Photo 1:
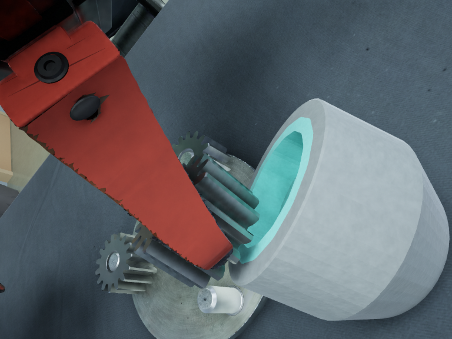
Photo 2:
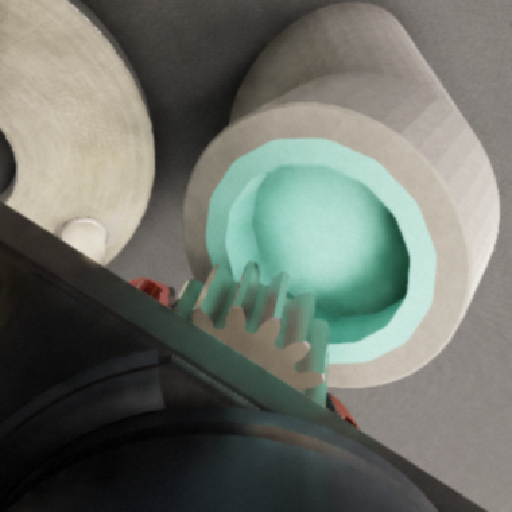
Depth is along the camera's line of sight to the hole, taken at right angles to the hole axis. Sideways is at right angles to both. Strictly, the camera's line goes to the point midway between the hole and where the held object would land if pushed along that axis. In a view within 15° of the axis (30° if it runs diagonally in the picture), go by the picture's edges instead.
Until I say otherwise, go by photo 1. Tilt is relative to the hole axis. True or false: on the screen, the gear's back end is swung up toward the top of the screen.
True
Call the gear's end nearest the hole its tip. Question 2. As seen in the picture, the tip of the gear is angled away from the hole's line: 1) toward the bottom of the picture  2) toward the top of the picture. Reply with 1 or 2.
1
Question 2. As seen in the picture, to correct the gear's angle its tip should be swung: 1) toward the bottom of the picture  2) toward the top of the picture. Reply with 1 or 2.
2
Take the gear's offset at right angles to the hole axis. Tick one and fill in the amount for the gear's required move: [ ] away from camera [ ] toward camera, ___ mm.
Toward camera, 3 mm
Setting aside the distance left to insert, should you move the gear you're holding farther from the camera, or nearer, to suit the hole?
Nearer
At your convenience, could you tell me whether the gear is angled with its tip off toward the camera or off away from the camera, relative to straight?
Away
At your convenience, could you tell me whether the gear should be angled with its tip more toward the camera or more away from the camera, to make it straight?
Toward
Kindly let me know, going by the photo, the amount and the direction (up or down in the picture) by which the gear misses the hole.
Down, 25 mm
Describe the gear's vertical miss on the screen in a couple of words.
Too far down
